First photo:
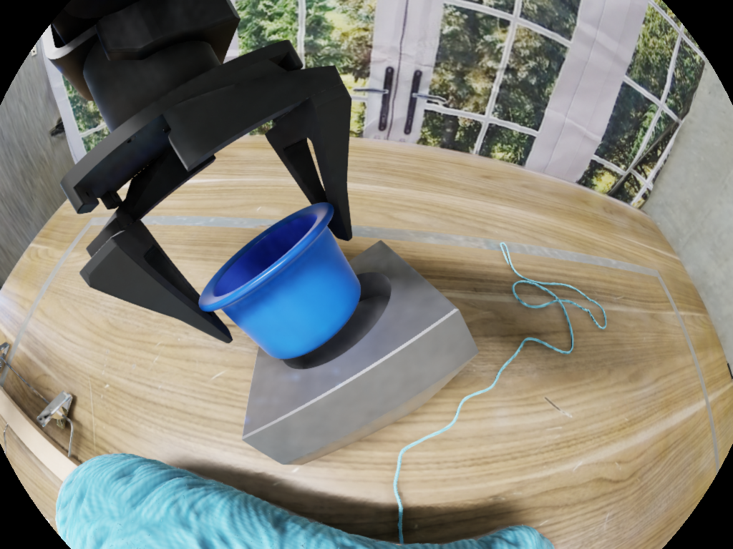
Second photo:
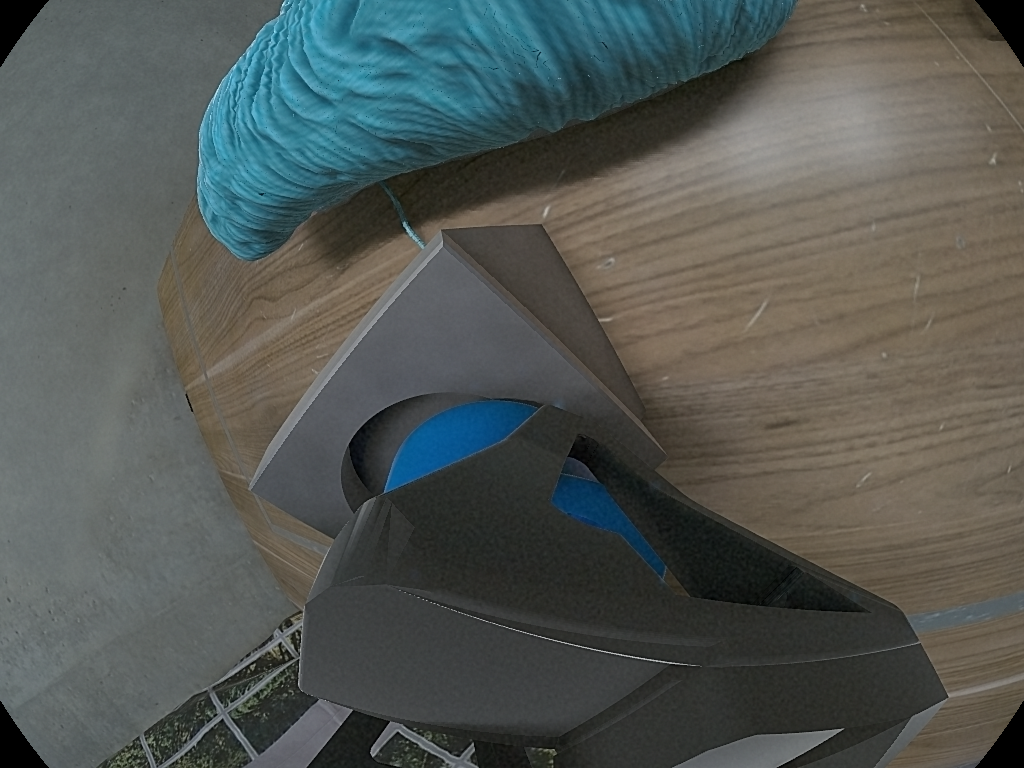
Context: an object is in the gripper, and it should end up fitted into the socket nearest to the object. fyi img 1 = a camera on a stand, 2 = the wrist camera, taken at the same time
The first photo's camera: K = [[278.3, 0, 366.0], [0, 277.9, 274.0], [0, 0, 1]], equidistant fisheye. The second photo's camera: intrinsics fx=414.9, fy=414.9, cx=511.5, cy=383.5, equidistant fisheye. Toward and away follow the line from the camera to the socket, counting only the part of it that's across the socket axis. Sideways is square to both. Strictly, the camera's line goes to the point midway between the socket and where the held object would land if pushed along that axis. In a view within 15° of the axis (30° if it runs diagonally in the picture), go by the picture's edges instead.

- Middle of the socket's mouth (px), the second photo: (447, 486)
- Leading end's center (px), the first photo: (311, 314)
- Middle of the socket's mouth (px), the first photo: (332, 315)
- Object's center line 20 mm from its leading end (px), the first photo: (289, 288)
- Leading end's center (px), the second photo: (492, 485)
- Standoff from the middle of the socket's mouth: 3.4 mm
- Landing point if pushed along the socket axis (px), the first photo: (314, 318)
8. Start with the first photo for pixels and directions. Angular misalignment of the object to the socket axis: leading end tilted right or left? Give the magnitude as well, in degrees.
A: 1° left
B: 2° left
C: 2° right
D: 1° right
B
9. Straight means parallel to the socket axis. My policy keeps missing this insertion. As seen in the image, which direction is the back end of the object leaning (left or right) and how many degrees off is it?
Right, 2 degrees
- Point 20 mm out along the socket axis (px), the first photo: (309, 287)
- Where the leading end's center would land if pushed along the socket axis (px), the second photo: (490, 479)
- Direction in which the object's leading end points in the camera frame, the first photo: [0.46, 0.75, 0.47]
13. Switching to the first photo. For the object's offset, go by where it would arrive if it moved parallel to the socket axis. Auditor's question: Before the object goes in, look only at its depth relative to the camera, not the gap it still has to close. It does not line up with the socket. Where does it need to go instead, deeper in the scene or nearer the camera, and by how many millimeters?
Nearer the camera, 11.7 mm
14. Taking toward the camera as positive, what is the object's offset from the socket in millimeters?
-11.7 mm
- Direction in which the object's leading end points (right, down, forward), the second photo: [-0.09, -0.44, 0.89]
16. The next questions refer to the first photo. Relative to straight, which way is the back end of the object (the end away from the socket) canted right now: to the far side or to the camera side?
Camera side
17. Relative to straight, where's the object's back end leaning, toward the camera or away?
It's leaning toward the camera.
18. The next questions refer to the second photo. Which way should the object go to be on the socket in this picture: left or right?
left
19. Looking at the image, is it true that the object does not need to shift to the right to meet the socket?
Yes
